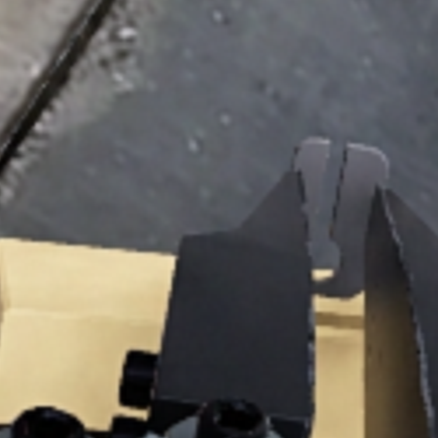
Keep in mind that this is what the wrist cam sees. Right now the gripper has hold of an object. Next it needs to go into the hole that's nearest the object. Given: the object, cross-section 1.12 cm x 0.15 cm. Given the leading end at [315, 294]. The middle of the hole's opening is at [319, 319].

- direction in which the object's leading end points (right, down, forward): [-0.16, 0.95, 0.26]
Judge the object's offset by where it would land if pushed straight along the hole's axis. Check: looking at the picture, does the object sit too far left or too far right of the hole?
Too far left
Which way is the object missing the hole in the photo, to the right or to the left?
It's missing it to the left.
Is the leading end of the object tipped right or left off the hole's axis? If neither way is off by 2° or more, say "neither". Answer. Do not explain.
neither
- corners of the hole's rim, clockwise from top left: [254, 306], [371, 316], [385, 332], [264, 321]
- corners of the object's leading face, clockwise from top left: [271, 284], [359, 299], [359, 303], [271, 289]
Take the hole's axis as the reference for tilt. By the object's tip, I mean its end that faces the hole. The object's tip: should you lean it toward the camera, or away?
toward
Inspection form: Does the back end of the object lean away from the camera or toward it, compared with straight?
The back end leans 4° toward the camera.
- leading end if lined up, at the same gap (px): [323, 295]
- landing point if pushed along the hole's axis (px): [311, 318]
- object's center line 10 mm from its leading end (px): [330, 216]
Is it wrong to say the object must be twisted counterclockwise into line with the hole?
No
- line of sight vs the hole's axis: 72°
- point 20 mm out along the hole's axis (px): [348, 158]
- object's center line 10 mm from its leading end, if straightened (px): [330, 214]
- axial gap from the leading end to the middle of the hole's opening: 3.0 mm
